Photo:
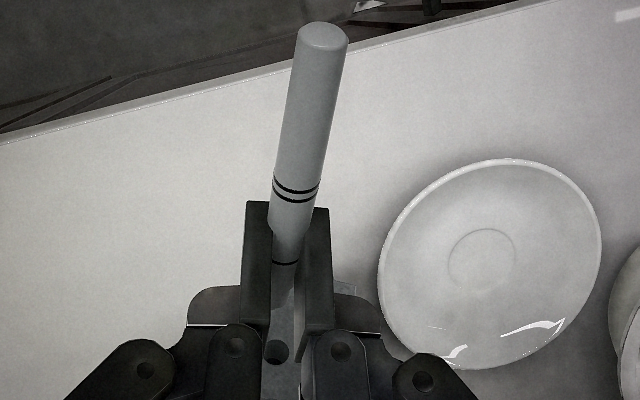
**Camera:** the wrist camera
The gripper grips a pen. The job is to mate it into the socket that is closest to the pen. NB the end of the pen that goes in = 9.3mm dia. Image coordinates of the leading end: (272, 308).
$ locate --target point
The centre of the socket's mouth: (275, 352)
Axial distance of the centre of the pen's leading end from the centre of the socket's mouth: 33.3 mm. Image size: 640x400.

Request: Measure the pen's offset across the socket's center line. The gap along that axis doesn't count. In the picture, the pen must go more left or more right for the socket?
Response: More right

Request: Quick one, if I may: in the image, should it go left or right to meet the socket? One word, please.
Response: right
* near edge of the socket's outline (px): (273, 365)
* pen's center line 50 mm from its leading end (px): (288, 208)
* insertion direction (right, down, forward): [-0.16, 0.64, 0.75]
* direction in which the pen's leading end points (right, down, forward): [-0.15, 0.67, 0.73]

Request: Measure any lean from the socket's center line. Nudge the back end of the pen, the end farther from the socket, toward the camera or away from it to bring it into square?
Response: Toward the camera

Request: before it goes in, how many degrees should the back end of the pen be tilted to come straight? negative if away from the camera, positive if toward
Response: +2.1°
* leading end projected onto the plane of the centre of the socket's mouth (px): (264, 351)
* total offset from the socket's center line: 4.3 mm
